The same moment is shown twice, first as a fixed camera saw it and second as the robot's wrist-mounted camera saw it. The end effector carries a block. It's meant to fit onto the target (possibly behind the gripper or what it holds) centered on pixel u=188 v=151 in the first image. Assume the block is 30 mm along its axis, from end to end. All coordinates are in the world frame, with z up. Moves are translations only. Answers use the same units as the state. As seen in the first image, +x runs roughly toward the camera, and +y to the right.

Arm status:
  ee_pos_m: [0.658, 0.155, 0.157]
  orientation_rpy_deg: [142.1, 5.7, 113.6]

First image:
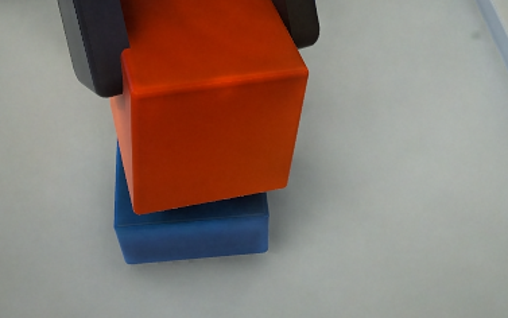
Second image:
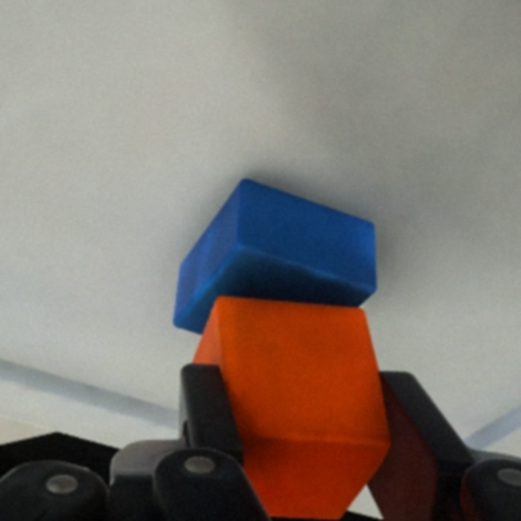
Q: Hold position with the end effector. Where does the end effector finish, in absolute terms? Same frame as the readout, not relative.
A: [0.658, 0.155, 0.157]
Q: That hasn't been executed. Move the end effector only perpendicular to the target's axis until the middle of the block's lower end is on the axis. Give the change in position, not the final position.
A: [-0.003, -0.002, 0.000]
